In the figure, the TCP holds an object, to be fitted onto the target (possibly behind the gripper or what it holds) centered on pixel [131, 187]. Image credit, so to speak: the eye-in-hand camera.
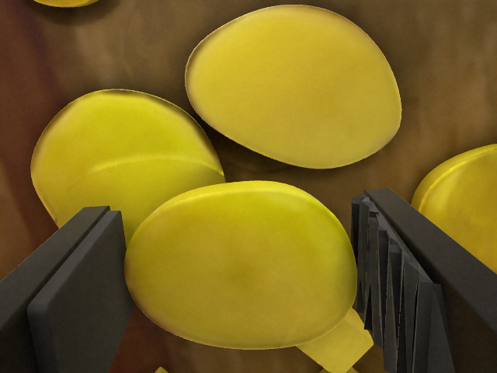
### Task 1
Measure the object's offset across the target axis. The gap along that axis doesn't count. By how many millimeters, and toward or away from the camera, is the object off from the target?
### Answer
4 mm away from the camera.

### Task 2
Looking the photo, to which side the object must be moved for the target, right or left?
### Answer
Left
